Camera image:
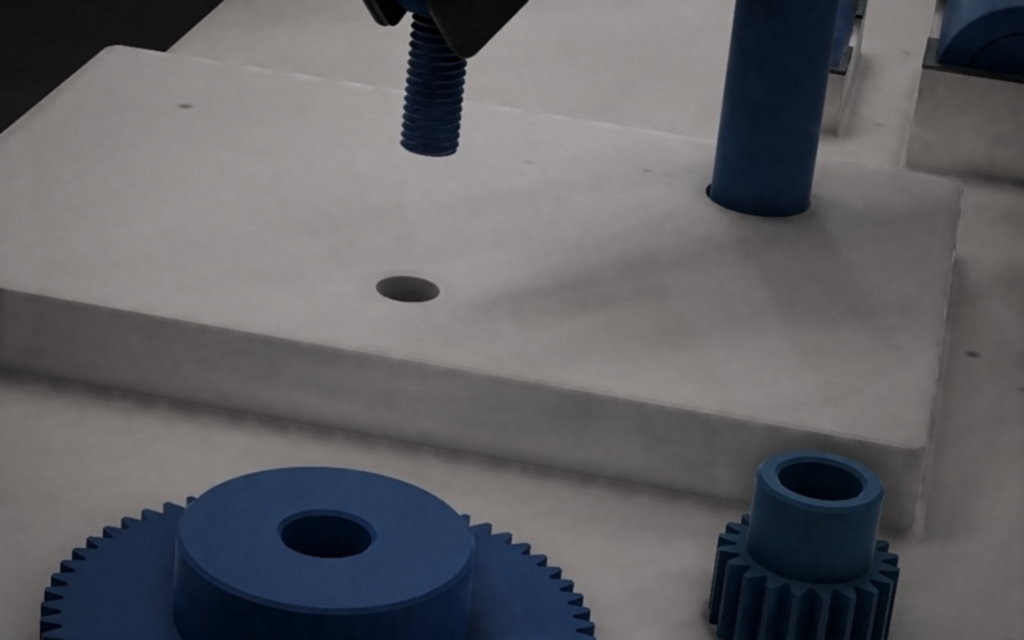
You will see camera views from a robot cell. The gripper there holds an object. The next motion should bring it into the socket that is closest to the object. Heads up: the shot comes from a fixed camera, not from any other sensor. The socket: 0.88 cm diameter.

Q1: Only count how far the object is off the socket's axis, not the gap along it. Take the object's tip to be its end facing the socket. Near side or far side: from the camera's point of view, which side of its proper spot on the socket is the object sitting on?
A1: Near side

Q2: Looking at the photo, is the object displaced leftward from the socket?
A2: No
